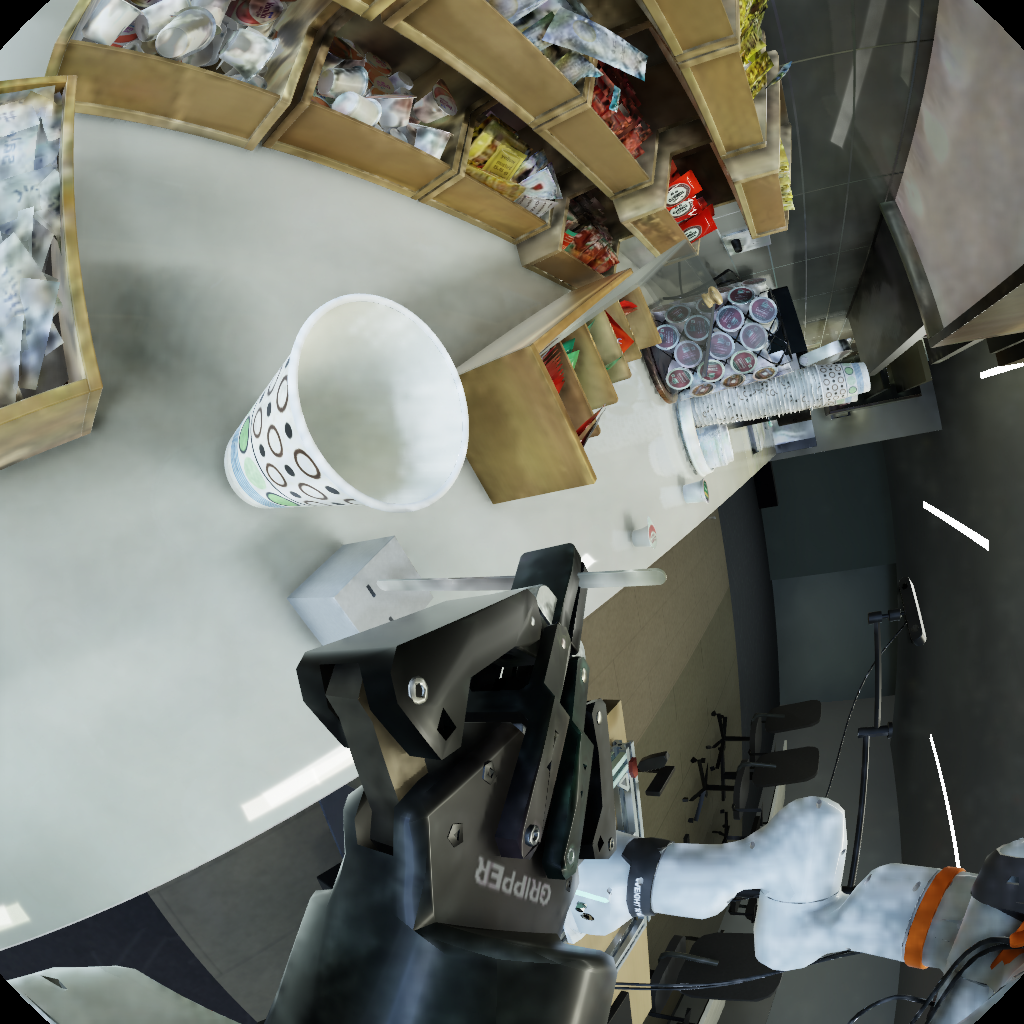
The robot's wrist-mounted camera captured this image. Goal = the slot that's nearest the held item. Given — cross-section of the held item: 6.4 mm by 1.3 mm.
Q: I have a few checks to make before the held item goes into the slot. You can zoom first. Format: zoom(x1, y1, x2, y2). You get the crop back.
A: zoom(340, 540, 440, 640)
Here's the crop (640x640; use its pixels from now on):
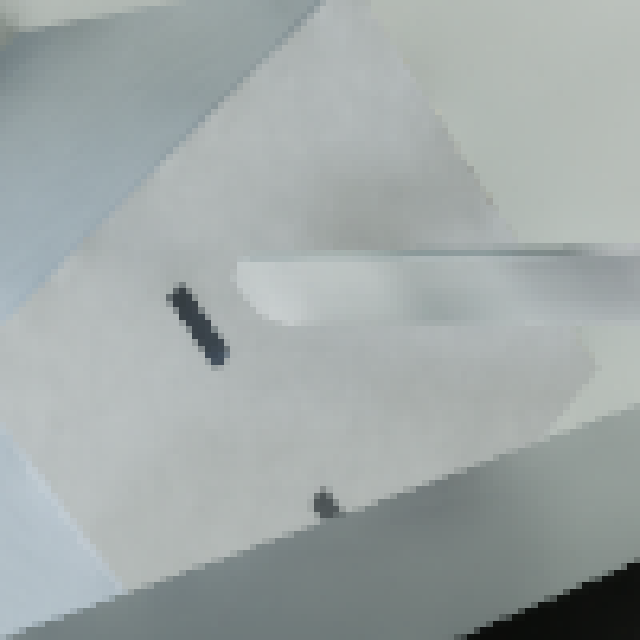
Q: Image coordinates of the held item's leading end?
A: (244,288)
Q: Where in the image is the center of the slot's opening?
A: (199,326)
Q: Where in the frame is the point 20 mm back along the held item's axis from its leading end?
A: (417,287)
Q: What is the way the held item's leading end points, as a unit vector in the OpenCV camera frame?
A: [-0.81, 0.11, 0.57]
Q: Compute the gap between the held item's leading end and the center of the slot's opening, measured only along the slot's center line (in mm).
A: 5.9
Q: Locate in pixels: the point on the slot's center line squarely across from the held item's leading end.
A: (244,323)
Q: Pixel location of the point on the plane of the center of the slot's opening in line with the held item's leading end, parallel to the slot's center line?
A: (199,290)
